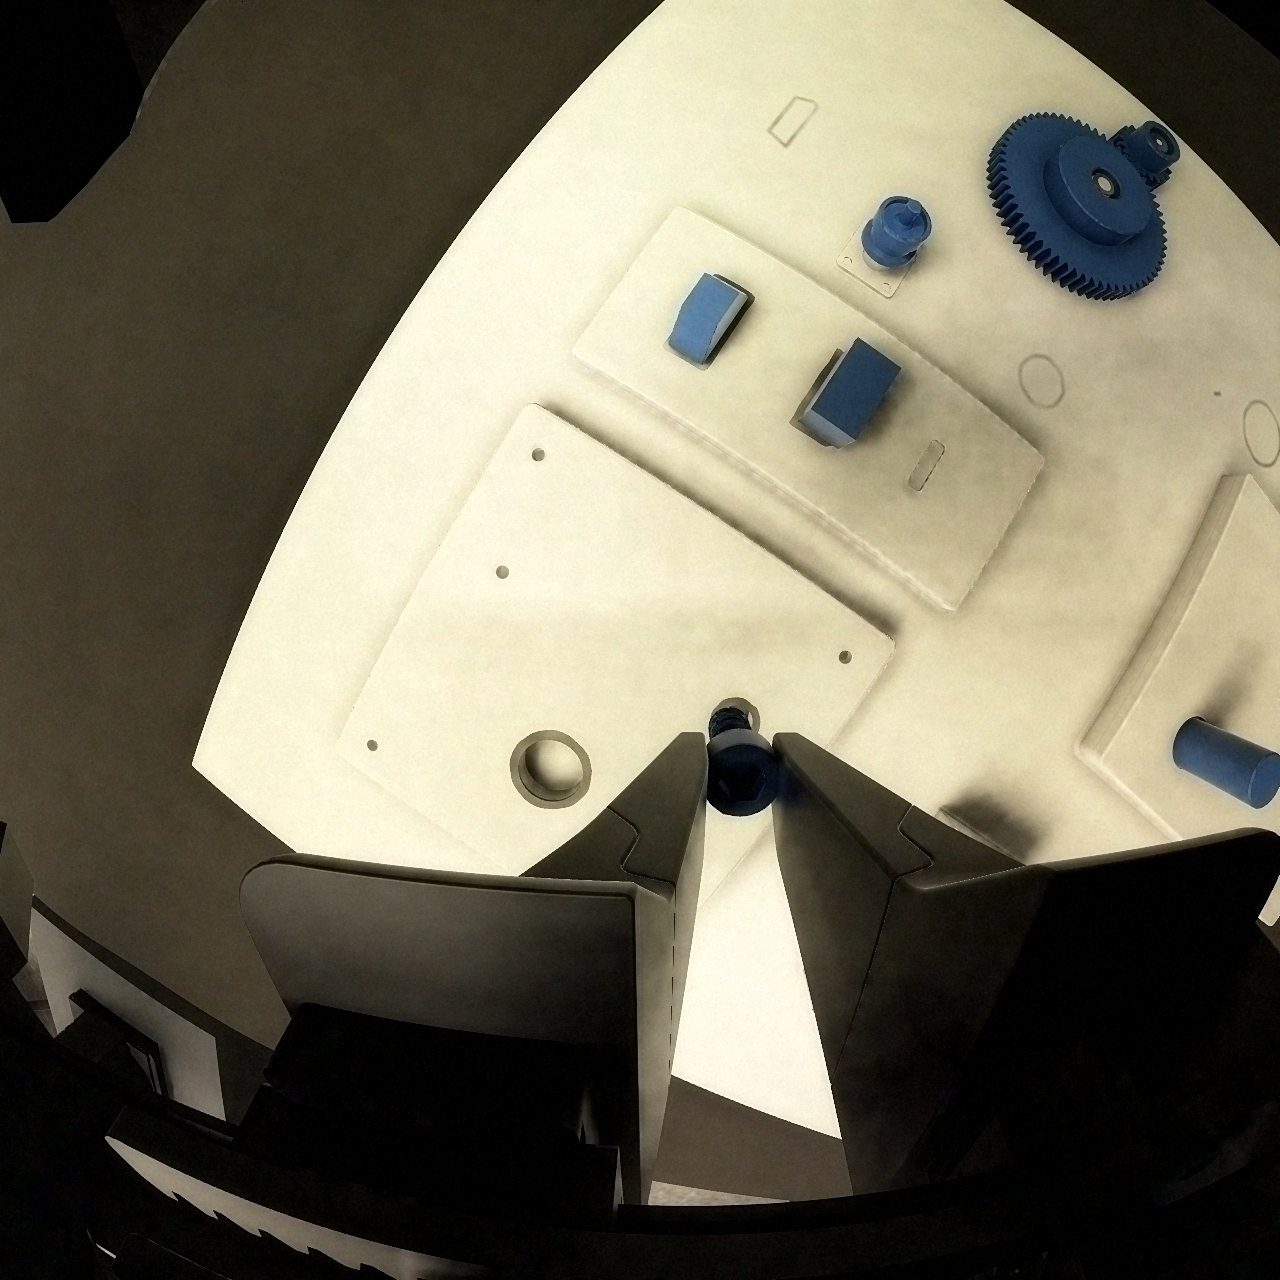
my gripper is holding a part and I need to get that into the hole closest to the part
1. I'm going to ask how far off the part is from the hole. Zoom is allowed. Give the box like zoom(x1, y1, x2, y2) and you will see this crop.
zoom(560, 630, 800, 870)
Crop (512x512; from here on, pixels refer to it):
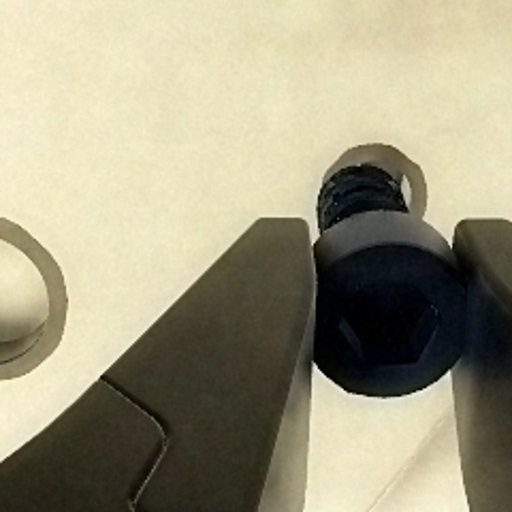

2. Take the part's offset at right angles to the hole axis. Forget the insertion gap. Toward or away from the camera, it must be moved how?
Away from the camera

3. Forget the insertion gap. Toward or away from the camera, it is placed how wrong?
Too much toward the camera

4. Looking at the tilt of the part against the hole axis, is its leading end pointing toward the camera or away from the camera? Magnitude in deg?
Toward, 2 degrees

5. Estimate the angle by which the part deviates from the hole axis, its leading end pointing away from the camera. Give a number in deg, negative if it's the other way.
-2

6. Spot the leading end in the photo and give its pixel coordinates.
[359, 204]

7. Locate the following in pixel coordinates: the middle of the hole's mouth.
[373, 197]

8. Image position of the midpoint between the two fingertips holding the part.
[360, 281]

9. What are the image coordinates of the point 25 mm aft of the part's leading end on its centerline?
[384, 306]

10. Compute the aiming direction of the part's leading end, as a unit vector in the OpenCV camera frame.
[0.05, -0.19, 0.98]

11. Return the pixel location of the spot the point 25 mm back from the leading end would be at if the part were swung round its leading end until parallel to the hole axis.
[381, 298]
